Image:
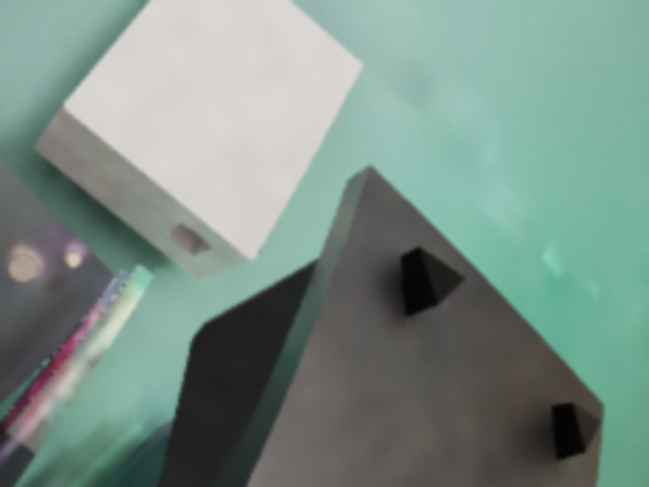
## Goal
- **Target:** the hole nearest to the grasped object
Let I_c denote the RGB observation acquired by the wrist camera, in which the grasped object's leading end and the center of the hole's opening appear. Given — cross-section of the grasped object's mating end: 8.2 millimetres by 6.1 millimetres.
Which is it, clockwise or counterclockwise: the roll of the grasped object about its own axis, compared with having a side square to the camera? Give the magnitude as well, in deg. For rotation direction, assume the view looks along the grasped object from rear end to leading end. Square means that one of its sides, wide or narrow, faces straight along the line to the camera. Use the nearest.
Unclear from this view: probably between 28° clockwise and 2° counterclockwise. A closer look or another angle would help.
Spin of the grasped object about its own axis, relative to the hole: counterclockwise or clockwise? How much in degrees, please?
Unclear from this view: probably between 11° clockwise and 19° counterclockwise. A closer look or another angle would help.
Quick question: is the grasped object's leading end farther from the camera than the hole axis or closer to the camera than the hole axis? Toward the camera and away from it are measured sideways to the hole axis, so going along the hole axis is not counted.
closer
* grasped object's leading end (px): (137, 272)
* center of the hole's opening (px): (188, 240)
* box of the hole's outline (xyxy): [163, 222, 213, 256]
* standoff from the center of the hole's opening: 12 mm
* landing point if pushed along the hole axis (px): (172, 222)
